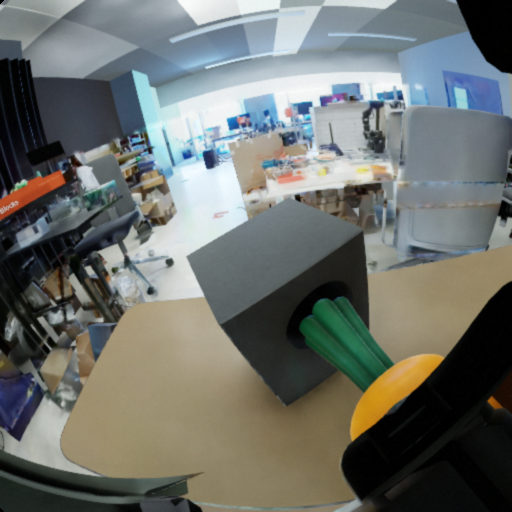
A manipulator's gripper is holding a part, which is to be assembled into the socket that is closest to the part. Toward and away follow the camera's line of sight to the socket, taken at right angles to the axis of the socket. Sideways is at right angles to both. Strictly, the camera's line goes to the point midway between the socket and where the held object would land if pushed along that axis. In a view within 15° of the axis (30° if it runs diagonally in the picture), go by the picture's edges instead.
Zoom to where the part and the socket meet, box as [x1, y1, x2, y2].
[210, 190, 440, 420]
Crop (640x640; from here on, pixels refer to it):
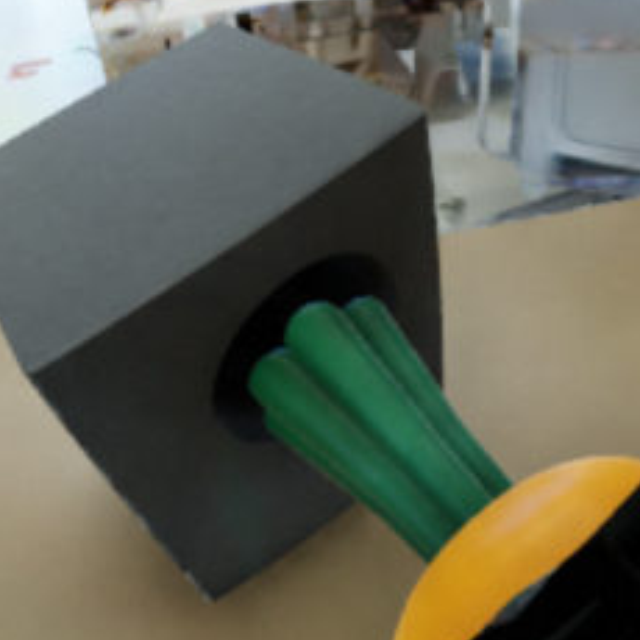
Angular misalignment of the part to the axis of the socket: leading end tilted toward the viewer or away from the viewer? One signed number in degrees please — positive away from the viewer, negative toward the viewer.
7
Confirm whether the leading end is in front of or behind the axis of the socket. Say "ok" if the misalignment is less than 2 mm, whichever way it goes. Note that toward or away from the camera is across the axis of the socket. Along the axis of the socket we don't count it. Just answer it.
in front
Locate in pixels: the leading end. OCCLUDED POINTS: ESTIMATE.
[317, 359]
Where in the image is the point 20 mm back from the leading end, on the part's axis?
[414, 464]
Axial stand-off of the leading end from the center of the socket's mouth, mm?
3.2 mm
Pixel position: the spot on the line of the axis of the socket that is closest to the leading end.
[327, 369]
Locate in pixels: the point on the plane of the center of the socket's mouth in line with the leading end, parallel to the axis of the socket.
[301, 344]
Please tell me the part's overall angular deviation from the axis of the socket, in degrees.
8
